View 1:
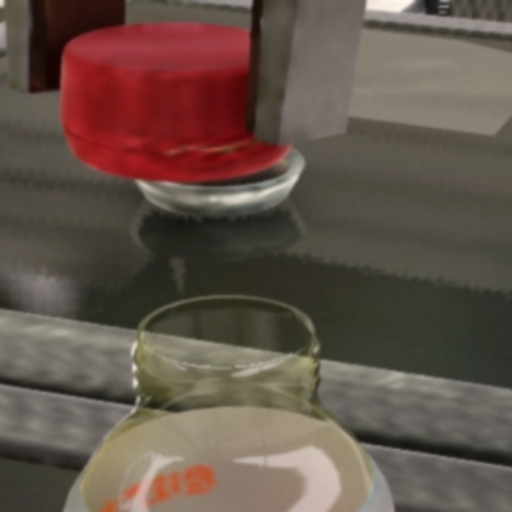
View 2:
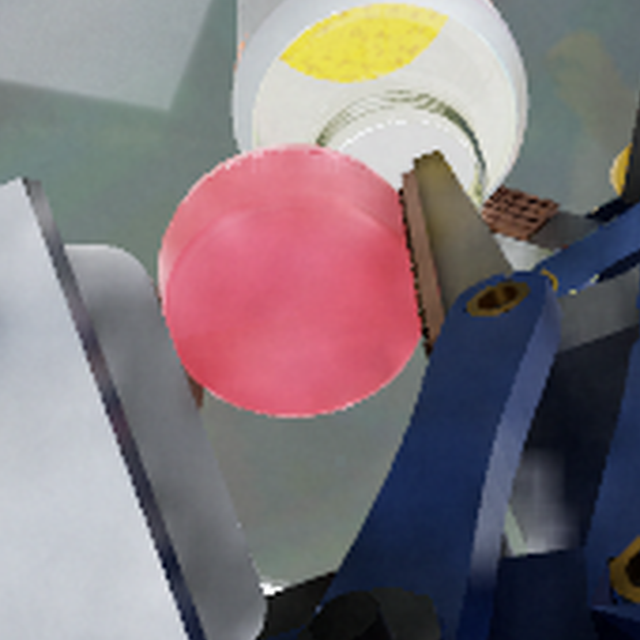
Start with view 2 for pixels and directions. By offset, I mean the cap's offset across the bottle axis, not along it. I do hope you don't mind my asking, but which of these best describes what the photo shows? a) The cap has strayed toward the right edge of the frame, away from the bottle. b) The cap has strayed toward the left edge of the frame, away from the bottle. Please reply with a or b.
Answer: b
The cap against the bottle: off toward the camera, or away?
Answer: toward the camera
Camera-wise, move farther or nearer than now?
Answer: Farther
